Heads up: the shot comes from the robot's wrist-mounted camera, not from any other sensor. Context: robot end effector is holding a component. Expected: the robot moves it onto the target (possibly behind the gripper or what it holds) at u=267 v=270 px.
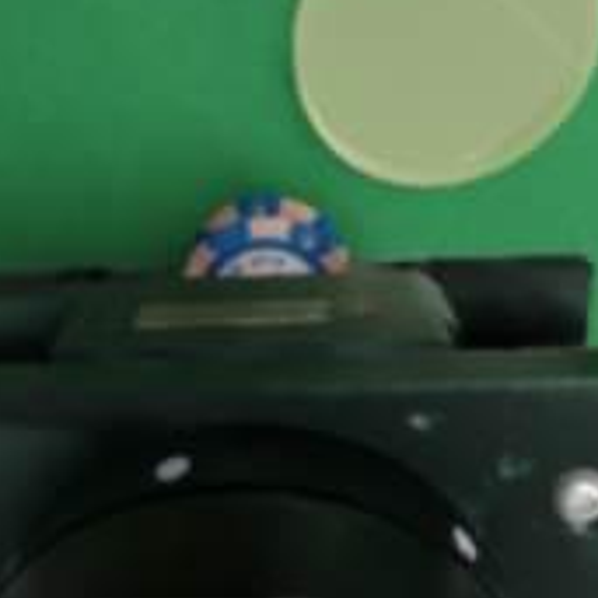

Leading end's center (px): (266, 292)
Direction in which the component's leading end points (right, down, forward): [0.03, -0.51, 0.86]
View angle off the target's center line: 36°
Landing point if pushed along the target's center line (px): (266, 259)
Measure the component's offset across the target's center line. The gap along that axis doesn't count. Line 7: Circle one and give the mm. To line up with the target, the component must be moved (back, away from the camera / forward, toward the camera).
Back, away from the camera, 3 mm
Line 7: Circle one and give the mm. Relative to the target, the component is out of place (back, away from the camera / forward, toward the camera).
Forward, toward the camera, 3 mm
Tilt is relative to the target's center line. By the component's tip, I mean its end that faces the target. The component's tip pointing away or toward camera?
away
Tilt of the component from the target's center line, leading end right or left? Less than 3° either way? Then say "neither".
neither
